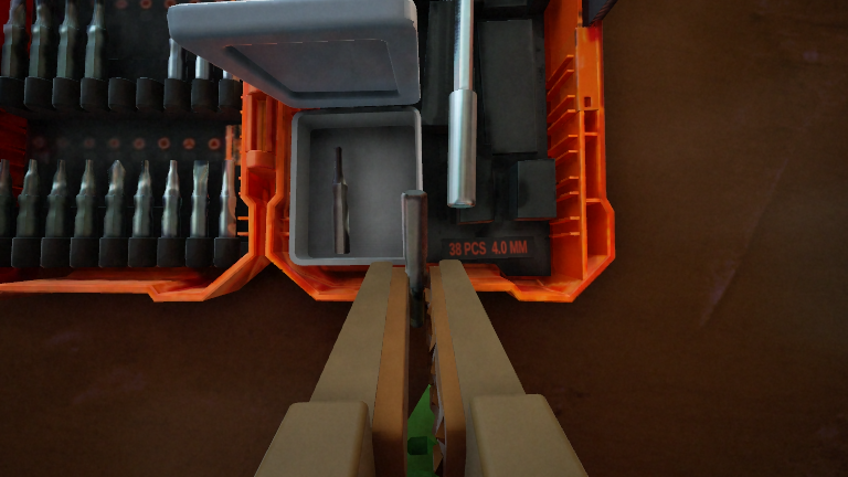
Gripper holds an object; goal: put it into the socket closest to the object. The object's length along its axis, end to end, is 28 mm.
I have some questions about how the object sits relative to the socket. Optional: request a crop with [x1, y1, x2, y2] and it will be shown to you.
[220, 67, 630, 477]
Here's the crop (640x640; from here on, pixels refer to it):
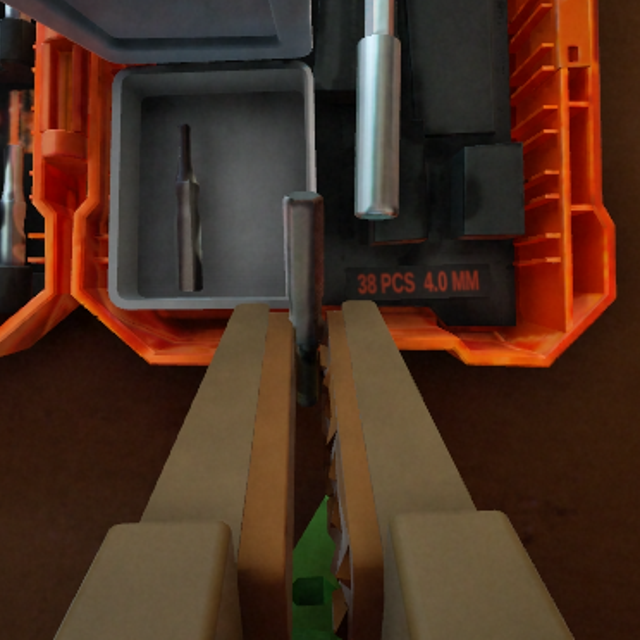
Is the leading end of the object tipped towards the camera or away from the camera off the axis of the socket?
away
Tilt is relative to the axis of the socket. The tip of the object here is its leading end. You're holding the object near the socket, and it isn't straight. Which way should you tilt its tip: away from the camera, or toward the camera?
toward
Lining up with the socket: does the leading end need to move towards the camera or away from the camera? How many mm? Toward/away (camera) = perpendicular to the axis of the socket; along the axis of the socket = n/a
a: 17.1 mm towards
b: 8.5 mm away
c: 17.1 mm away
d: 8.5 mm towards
d
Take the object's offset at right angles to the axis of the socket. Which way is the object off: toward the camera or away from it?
Away from the camera, 8.5 mm.
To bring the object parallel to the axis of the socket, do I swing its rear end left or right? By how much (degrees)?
left, 1 degree
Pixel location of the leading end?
[307, 401]
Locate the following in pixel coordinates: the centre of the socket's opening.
[310, 590]
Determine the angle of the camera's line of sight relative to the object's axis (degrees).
51 degrees
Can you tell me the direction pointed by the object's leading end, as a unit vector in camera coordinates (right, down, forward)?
[0.01, 0.92, 0.40]
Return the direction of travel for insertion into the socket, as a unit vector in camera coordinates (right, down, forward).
[0.04, 1.00, -0.04]
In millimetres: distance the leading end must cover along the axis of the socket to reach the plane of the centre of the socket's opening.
19.2 mm
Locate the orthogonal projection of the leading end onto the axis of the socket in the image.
[304, 419]
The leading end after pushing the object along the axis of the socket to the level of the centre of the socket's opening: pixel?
[313, 550]
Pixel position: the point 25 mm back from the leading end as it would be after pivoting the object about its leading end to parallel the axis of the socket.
[300, 213]
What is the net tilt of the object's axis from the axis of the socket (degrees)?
26 degrees
